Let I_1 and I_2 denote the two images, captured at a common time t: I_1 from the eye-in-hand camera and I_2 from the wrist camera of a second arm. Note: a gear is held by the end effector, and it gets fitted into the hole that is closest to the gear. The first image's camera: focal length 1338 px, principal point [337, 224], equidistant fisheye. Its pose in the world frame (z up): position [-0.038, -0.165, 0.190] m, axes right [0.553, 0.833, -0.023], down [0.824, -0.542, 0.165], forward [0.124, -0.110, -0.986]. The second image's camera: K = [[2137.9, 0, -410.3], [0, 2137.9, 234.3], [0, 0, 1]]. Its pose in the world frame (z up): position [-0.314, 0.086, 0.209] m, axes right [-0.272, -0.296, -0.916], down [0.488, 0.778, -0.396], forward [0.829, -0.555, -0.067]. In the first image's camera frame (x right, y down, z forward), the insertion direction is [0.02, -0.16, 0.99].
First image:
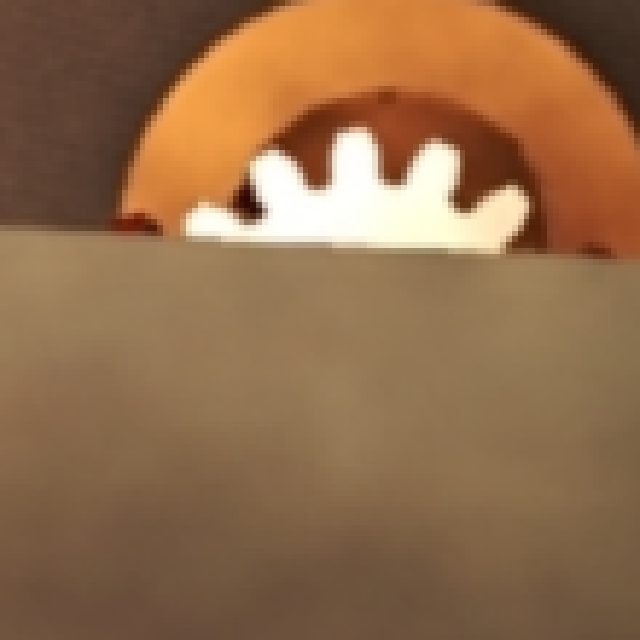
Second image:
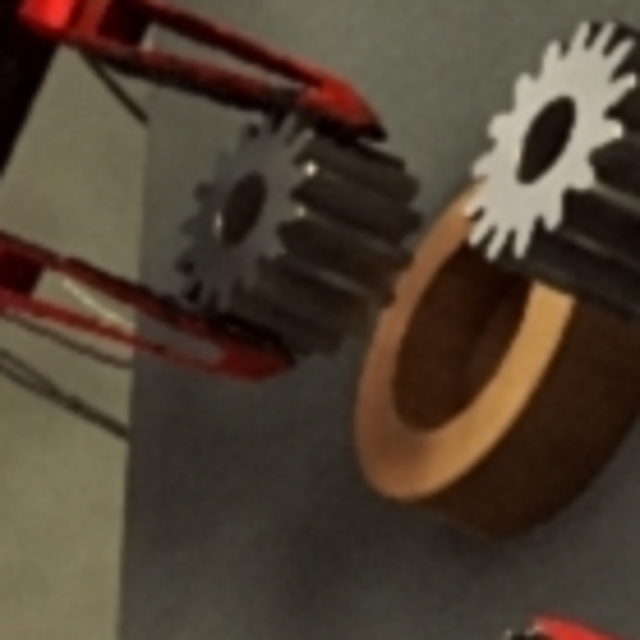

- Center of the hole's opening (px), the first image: [391, 260]
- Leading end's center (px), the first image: [361, 326]
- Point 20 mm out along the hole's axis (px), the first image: [394, 293]
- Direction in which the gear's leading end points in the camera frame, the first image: [0.00, -0.02, 1.00]
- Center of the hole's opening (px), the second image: [460, 326]
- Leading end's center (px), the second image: [349, 258]
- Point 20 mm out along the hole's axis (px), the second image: [368, 285]
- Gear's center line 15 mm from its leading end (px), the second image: [285, 229]
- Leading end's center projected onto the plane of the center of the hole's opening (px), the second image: [461, 307]
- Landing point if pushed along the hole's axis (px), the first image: [362, 281]
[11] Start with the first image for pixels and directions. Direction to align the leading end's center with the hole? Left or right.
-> Right
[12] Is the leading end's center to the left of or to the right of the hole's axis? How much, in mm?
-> 3.8 mm left
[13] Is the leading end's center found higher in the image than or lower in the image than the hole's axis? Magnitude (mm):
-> 2.9 mm lower
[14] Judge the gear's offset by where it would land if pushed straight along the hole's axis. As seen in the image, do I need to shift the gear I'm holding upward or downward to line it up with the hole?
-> upward
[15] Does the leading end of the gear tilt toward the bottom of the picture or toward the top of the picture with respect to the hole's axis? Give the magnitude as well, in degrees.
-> 9 degrees down
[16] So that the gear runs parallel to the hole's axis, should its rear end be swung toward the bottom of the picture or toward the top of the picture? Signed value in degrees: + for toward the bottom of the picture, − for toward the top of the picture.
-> 9
